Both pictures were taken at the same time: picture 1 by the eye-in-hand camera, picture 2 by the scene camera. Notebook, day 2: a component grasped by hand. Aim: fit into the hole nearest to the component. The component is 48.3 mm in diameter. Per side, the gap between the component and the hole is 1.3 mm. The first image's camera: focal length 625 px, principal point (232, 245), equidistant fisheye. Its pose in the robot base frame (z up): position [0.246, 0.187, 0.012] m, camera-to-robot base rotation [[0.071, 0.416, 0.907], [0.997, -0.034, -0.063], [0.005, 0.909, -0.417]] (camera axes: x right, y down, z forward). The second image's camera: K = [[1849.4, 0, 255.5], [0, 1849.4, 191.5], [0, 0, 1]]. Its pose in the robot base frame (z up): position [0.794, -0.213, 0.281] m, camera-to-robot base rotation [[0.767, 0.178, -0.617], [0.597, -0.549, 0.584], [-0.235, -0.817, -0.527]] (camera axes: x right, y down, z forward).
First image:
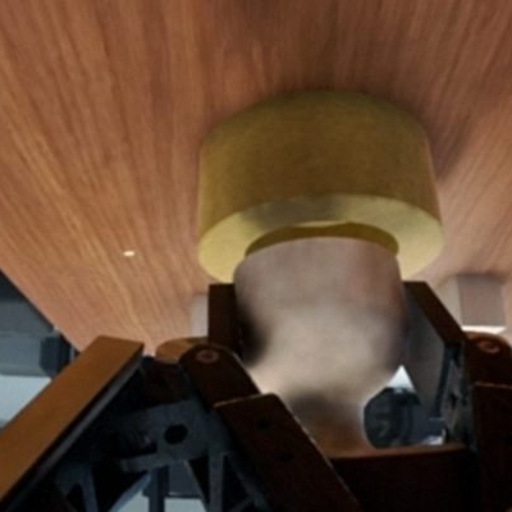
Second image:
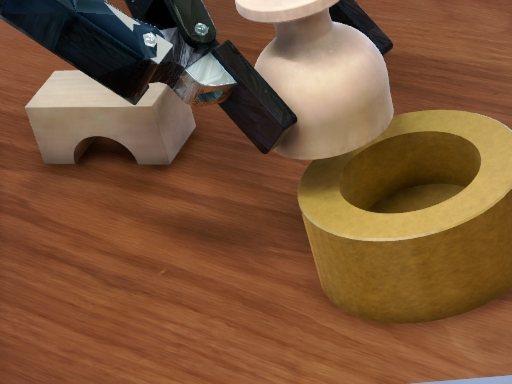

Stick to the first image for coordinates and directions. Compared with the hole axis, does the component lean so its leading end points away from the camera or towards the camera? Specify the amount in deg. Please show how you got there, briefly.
Leading end at (316, 273)
30 mm back along its center line: (322, 380)
If it were straight, that would be at (321, 380)
The difference has a component of 0.5 px towards the camera
At about 0.8 px/mm, that's 0.5 / 0.8 = 0.6 mm
Its rear end leans asin(0.6 / 30) = 1° that way, so its leading end points away from the camera
So: 1° away
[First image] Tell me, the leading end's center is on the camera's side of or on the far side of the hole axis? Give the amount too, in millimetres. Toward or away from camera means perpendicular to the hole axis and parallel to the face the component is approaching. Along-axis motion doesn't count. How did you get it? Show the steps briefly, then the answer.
The first image: leading end at (316, 273), hole at (321, 256)
The second image: leading end at (330, 124), hole at (409, 171)
Let g be the gap along the axis, d the offset away from the first image's camera, and s the offset to the right in the first image
s ≈ -2.0 mm
In the first image it looks 4.7 mm out along the axis: 0.92 g + 0.4 d = 4.7
In the second image it looks -23.5 mm across the axis (right is positive): 0.81 d + 0.59 s = -23.5
Solving: g = 17.1 mm, d = -27.6 mm
So: 27.6 mm to the camera's side
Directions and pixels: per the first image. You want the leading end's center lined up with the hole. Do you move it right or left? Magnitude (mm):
2.0 mm right
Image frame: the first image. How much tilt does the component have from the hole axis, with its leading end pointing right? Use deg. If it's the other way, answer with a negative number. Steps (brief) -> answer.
Leading end at (316, 273)
30 mm back along its center line: (322, 380)
If it were straight, that would be at (321, 380)
The difference has a component of 1.1 px right
At about 3.85 px/mm, that's 1.1 / 3.85 = 0.3 mm
Its rear end leans asin(0.3 / 30) = 1° that way, so its leading end points left
So: -1
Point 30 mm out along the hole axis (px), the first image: (327, 344)
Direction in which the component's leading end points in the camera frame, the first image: [-0.01, -0.90, 0.44]
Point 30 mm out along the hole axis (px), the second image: (392, 99)
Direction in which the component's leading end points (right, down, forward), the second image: [0.25, 0.82, 0.51]
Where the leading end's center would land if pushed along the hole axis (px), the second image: (340, 164)
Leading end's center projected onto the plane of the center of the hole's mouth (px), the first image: (312, 218)
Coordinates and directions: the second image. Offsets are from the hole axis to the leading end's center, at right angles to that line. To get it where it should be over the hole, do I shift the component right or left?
right
